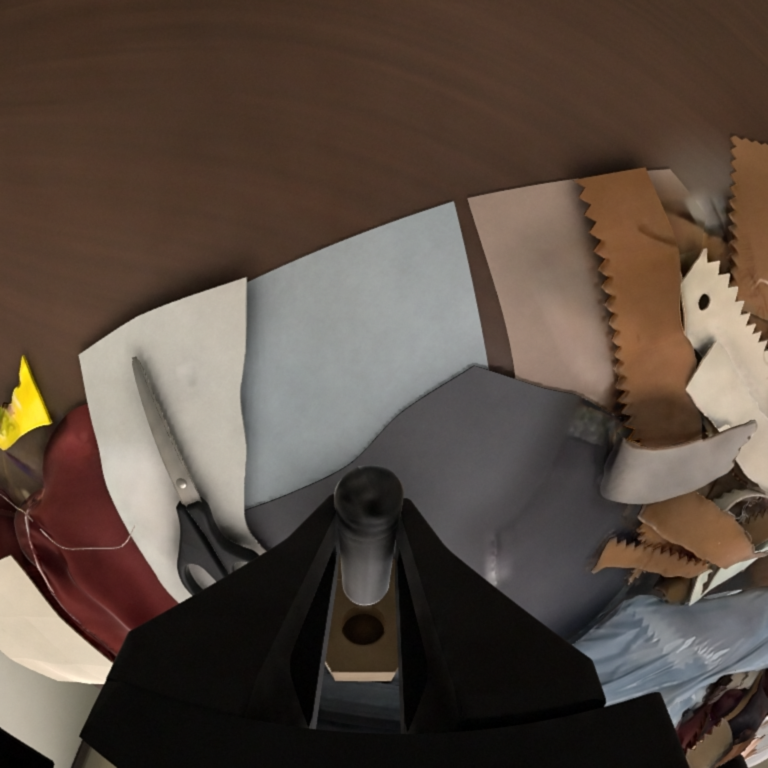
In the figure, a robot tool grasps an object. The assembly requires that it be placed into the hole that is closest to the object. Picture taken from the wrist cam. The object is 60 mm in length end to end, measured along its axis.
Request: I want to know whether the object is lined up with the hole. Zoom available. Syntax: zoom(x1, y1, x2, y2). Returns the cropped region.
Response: zoom(250, 470, 450, 670)
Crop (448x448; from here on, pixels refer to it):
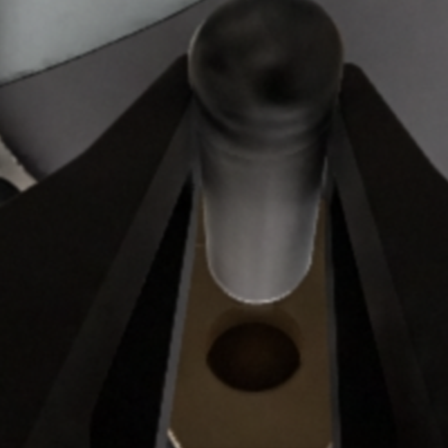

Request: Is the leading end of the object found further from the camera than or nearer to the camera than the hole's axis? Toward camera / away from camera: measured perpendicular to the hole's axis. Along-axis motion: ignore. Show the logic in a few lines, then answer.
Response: Leading end at (257, 266), hole at (254, 346)
Gap along the axis ≈ 31.5 mm
Pushed straight in, it lands at (254, 323)
Its miss has a component of 22.6 px further from the camera
Scale that way ≈ 4.78 px/mm
Offset = 22.6 / 4.78 = 4.7 mm
=> further

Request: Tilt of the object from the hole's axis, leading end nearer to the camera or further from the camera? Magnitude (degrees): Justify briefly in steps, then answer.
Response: If it were straight, the object would be seen about 21° from end-on
It's seen about 25° from end-on
Its rear end leans 25 - 21 = 4° further from the camera, so its leading end points nearer to the camera
=> 4° nearer

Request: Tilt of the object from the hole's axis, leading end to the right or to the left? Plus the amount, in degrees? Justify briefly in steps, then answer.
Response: Leading end at (257, 266)
50 mm back along its center line: (261, 88)
If it were straight, that would be at (266, 110)
The difference has a component of 6.7 px to the left
At about 8.68 px/mm, that's 6.7 / 8.68 = 0.8 mm
Its rear end leans asin(0.8 / 50) = 1° that way, so its leading end points to the right
=> 1° right
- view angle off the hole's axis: 16°
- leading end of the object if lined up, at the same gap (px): (257, 293)
